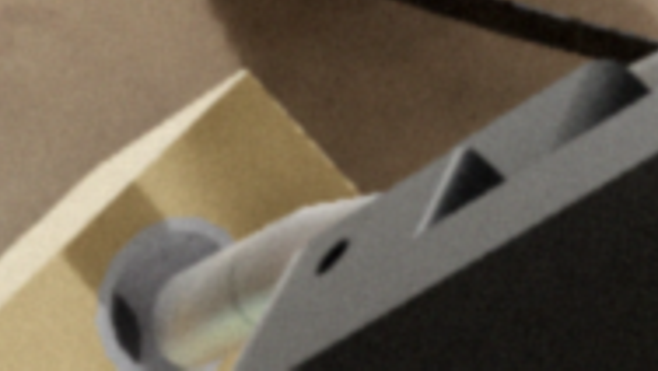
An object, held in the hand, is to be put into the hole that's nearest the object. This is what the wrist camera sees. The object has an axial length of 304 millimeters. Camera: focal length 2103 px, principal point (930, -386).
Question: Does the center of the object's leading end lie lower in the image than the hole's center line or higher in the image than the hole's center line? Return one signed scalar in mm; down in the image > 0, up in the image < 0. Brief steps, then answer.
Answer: Leading end at (195, 317), hole at (176, 300)
Gap along the axis ≈ 3.4 mm
Pushed straight in, it lands at (185, 323)
Its miss has a component of 24.1 px down in the image
Scale that way ≈ 6.94 px/mm
Offset = 24.1 / 6.94 = 3.5 mm
Answer: 3.5
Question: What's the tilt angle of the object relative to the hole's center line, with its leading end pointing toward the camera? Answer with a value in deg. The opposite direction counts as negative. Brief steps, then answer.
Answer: If it were straight, the object would be seen about 27° from end-on
It's seen about 34° from end-on
Its rear end leans 34 - 27 = 7° away from the camera, so its leading end points toward the camera
Answer: 7
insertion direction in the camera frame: [-0.66, 0.44, 0.61]
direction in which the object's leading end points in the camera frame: [-0.73, 0.46, 0.52]
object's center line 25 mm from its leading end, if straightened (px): (276, 274)
